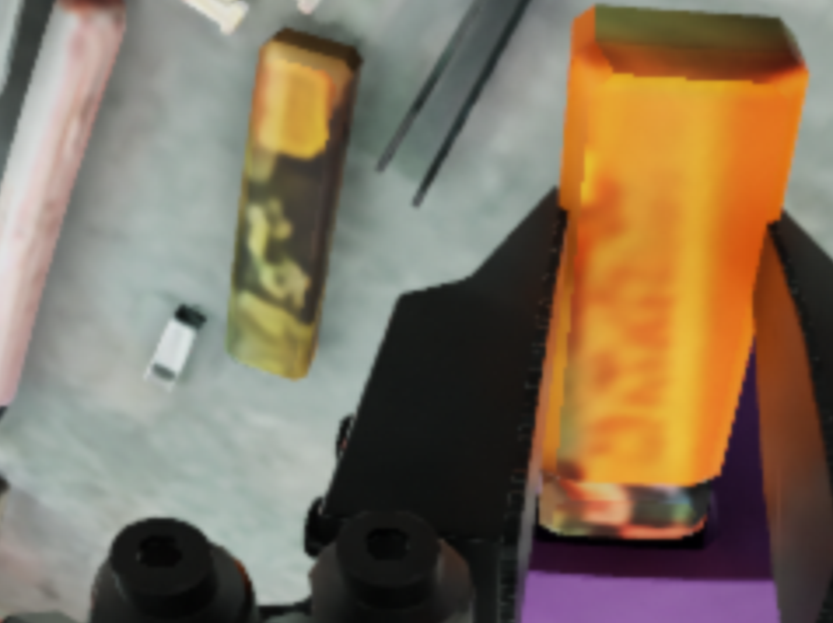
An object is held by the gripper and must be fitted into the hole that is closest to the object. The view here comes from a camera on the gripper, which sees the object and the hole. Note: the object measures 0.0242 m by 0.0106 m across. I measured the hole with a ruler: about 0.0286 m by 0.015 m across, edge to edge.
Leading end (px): [619, 516]
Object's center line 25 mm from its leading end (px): [636, 410]
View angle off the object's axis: 36 degrees
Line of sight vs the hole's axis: 45 degrees
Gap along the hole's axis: 2 mm
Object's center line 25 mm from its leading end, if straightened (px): [633, 389]
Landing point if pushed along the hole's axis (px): [618, 523]

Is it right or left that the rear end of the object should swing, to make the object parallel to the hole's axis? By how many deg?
1 degree left

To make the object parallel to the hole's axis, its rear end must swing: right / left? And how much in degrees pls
1 degree left

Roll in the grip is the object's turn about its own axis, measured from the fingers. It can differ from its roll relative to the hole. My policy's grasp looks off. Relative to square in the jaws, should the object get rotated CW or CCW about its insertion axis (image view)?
CW

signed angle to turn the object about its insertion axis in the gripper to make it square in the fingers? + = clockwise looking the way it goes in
+4°

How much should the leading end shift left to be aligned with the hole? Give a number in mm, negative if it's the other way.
0

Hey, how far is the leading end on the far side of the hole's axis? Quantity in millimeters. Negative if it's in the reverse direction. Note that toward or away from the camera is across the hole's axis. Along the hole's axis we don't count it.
-2

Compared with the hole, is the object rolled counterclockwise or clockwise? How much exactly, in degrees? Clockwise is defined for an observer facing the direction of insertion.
2 degrees counterclockwise

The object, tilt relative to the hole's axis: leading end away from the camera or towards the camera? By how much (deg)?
10 degrees away

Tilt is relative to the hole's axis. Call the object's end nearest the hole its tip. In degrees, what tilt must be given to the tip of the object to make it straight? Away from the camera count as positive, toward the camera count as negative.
-10°

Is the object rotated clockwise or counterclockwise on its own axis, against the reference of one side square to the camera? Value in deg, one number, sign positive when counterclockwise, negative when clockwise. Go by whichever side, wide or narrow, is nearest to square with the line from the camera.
8
